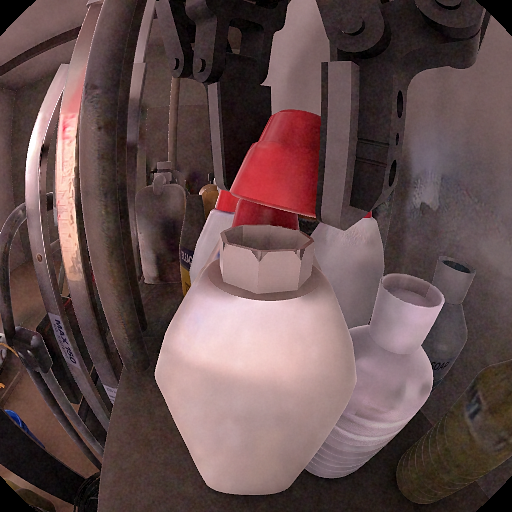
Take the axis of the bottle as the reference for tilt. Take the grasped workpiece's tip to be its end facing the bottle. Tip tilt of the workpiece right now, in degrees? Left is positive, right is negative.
+10°

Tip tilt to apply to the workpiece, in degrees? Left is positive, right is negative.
-10°

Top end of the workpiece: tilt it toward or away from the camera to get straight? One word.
toward

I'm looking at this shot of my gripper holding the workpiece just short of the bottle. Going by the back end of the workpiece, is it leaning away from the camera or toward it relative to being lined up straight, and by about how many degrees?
Away from the camera, 5°

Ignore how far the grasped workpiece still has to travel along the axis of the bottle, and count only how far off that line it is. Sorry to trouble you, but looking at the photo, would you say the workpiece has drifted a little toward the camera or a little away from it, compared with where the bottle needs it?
away

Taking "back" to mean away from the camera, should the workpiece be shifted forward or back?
forward

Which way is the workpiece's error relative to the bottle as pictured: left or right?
Right

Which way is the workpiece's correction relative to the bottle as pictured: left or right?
Left
